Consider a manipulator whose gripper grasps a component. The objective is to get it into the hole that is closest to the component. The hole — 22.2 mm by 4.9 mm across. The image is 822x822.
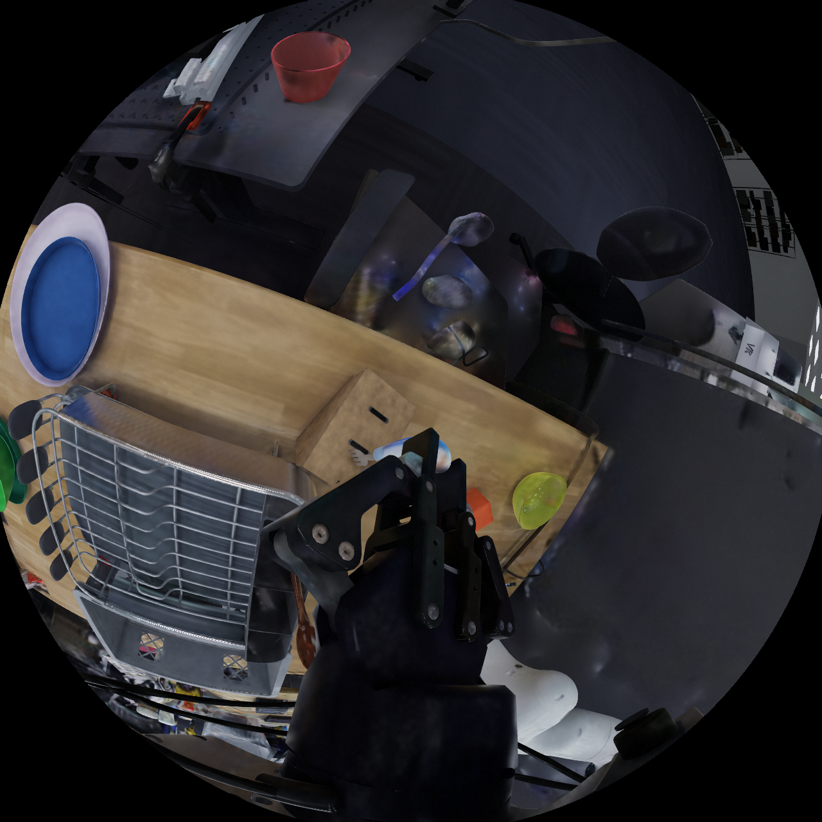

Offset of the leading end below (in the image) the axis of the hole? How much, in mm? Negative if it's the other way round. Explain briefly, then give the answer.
Leading end at (352, 457), hole at (359, 447)
Gap along the axis ≈ 1.2 mm
Pushed straight in, it lands at (352, 457)
Its miss has a component of 9.3 px down in the image
Scale that way ≈ 1.0 px/mm
Offset = 9.3 / 1.0 = 9.3 mm
Answer: 9.3
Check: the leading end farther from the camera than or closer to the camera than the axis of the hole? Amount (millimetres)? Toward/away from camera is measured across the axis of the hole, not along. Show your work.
Leading end at (352, 457), hole at (359, 447)
Gap along the axis ≈ 1.2 mm
Pushed straight in, it lands at (352, 457)
Its miss has a component of 7.5 px closer to the camera
Scale that way ≈ 0.93 px/mm
Offset = 7.5 / 0.93 = 8.1 mm
Answer: 8.1 mm closer
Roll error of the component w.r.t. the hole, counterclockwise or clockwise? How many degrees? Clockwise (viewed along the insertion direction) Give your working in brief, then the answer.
Across its leading end, its midline runs from (348, 449) to (357, 465)
Matched to the hole, that would run from (345, 452) to (359, 462)
So it's rolled about 27° clockwise
Answer: 27° clockwise
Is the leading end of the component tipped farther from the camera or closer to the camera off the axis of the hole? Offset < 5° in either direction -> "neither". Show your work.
If it were straight, the component would be seen about 20° from end-on
It's seen about 21° from end-on
Its rear end leans 21 - 20 = 1° farther from the camera, so its leading end points closer to the camera
Answer: neither
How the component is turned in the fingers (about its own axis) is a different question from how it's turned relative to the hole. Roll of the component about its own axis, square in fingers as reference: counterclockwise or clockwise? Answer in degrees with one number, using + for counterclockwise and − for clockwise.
-21
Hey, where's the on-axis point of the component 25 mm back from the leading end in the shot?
(362, 457)
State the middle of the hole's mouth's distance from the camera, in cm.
29.5 cm
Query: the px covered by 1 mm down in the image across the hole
1.0
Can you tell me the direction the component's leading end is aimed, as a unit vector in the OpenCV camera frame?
[-0.54, 0.15, 0.83]
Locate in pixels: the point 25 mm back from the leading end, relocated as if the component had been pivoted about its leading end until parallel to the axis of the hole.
(362, 457)
